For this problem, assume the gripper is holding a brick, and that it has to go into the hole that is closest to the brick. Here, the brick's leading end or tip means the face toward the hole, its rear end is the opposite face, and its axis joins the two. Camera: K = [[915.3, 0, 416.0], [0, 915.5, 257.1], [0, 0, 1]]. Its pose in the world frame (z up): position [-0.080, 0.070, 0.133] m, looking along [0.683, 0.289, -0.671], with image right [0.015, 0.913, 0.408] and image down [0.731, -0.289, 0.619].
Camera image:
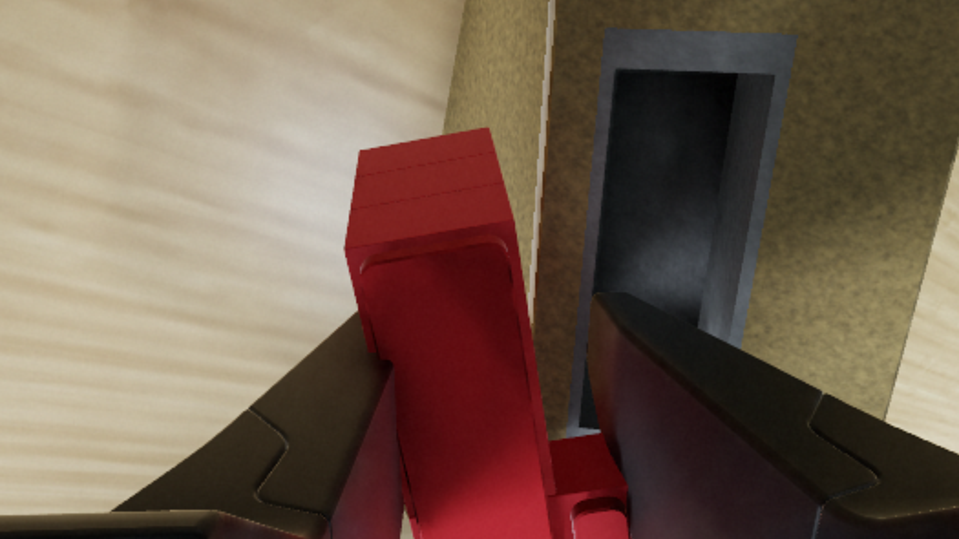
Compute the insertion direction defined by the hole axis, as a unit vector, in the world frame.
[0.32, 0.49, -0.81]
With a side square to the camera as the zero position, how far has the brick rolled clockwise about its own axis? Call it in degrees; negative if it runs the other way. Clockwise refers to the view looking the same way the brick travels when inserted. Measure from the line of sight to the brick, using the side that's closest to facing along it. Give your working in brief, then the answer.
Across its leading end, its midline runs from (396, 321) to (516, 301)
Square to the camera, that would run from (396, 317) to (517, 305)
So it's rolled about 4° counterclockwise
Answer: -4
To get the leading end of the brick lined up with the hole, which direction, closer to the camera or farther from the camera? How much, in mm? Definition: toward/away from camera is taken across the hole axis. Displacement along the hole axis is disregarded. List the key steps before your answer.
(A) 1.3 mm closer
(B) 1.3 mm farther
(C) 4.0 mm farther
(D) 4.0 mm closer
Leading end at (456, 311), hole at (667, 268)
Gap along the axis ≈ 1.7 mm
Pushed straight in, it lands at (457, 305)
Its miss has a component of 27.8 px farther from the camera
Scale that way ≈ 6.96 px/mm
Offset = 27.8 / 6.96 = 4.0 mm
Answer: D
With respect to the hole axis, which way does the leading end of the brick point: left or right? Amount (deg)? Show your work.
Leading end at (456, 311)
30 mm back along its center line: (470, 453)
If it were straight, that would be at (432, 450)
The difference has a component of 37.1 px right
At about 9.85 px/mm, that's 37.1 / 9.85 = 3.8 mm
Its rear end leans asin(3.8 / 30) = 7° that way, so its leading end points left
Answer: Left, 7°
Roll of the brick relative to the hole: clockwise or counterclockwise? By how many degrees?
Counterclockwise, 11°
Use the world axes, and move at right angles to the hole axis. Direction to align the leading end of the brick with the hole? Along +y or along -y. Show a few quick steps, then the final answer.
Move right ≈ 26.9 mm, along [-0.13, 0.87, 0.48]
Move farther from the camera ≈ -4.0 mm, along [0.94, -0.05, 0.34]
y: 26.9 × 0.87 + -4.0 × -0.05 = 23.6 mm
Answer: +y
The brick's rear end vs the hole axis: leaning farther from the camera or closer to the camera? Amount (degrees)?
Farther, 1°
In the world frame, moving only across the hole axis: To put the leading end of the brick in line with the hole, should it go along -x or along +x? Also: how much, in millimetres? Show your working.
Move right ≈ 26.9 mm, along [-0.13, 0.87, 0.48]
Move farther from the camera ≈ -4.0 mm, along [0.94, -0.05, 0.34]
x: 26.9 × -0.13 + -4.0 × 0.94 = -7.3 mm
Answer: -x, 7.3 mm
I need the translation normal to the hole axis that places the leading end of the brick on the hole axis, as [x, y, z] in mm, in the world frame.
[-7.1, 23.6, 11.5]
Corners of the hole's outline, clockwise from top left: (615, 68), (775, 74), (711, 438), (578, 427)
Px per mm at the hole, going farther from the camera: 7.2
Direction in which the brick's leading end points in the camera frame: [-0.01, -0.42, 0.91]
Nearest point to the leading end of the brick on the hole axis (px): (669, 274)
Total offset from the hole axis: 27.2 mm
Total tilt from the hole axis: 7°
